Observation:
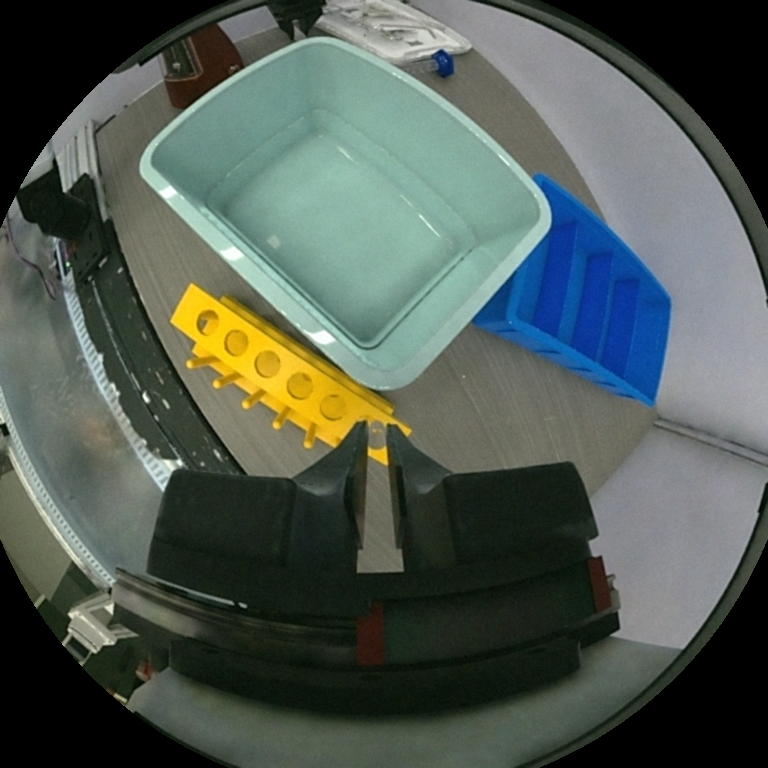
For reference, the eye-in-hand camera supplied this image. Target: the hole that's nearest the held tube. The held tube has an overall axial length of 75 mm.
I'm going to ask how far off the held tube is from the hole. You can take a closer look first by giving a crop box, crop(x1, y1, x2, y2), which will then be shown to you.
crop(310, 370, 410, 470)
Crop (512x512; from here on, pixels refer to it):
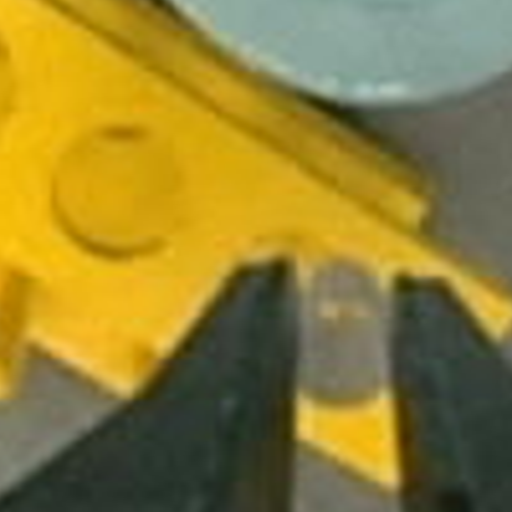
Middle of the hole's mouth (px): (287, 298)
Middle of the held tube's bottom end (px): (343, 293)
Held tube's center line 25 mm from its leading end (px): (342, 308)
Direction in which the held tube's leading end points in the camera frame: [-0.02, 0.07, 1.00]
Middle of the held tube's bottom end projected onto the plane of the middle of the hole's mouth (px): (330, 264)
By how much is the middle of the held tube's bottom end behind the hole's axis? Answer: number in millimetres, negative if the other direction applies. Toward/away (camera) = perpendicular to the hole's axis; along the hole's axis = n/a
-3
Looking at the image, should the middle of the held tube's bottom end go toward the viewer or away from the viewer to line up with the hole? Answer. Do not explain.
Away
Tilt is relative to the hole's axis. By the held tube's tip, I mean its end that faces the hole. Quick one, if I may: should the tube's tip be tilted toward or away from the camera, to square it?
Toward
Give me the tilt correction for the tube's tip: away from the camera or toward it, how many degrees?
Toward the camera, 15°
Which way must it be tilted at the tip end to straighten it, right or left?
left
